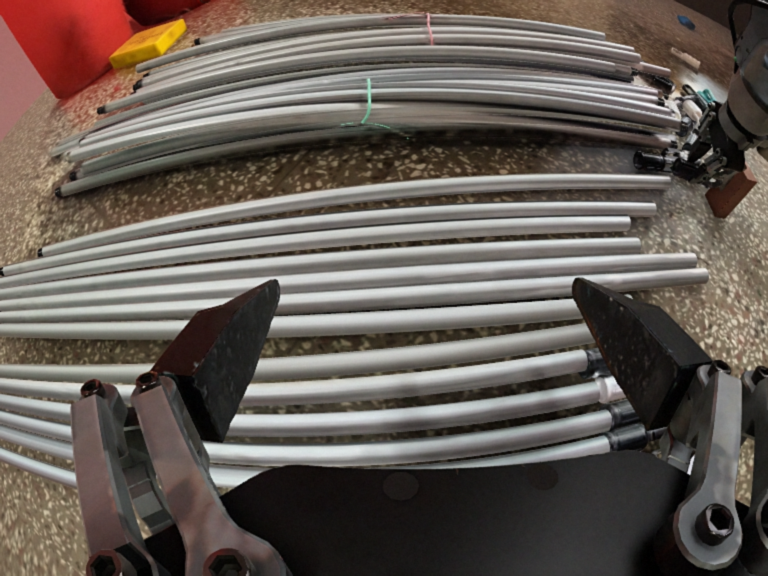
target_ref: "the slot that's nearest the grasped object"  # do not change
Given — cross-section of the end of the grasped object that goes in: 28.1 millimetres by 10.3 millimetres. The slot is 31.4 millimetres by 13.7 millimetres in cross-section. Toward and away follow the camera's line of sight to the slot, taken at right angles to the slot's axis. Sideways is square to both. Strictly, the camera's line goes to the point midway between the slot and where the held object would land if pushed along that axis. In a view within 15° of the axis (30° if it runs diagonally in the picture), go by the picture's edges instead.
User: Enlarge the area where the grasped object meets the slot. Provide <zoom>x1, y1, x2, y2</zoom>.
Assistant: <zoom>660, 130, 760, 230</zoom>
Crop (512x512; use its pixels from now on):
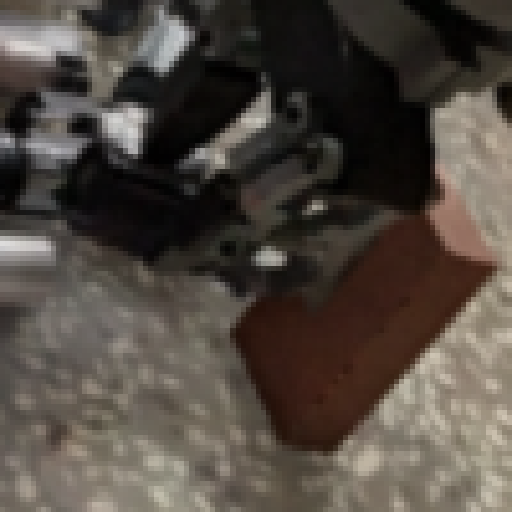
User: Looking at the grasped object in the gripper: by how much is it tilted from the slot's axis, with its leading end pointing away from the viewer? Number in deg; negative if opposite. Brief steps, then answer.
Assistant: If it were straight, the grasped object would be seen about 44° from end-on
It's seen about 56° from end-on
Its back end leans 56 - 44 = 12° away from the viewer, so its leading end points toward the viewer
Answer: -12
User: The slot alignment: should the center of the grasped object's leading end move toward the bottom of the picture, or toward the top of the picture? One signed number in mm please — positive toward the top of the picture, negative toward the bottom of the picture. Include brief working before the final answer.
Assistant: Leading end at (304,272), slot at (334,256)
Gap along the axis ≈ 15.5 mm
Pushed straight in, it lands at (336,280)
Its miss has a component of 23.8 px toward the bottom of the picture
Scale that way ≈ 3.39 px/mm
Offset = 23.8 / 3.39 = 7.0 mm
Answer: 7.0
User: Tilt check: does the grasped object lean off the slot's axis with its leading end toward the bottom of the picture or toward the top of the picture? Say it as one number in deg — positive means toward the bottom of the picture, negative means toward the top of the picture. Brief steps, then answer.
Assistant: Leading end at (304,272)
50 mm back along its center line: (176,217)
If it were straight, that would be at (191,246)
The difference has a component of 25.4 px toward the top of the picture
At about 3.56 px/mm, that's 25.4 / 3.56 = 7.1 mm
Its back end leans asin(7.1 / 50) = 8° that way, so its leading end points toward the bottom of the picture
Answer: 8
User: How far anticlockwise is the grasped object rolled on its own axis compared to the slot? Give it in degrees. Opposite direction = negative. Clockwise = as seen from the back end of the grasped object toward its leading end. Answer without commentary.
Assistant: -18
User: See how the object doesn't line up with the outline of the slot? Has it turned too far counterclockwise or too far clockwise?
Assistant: clockwise
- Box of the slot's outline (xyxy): [298, 203, 372, 307]
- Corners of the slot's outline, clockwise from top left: (352,203), (372,239), (316,307), (298,272)
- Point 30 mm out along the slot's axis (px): (270,239)
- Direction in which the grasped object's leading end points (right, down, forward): [0.96, 0.23, -0.19]
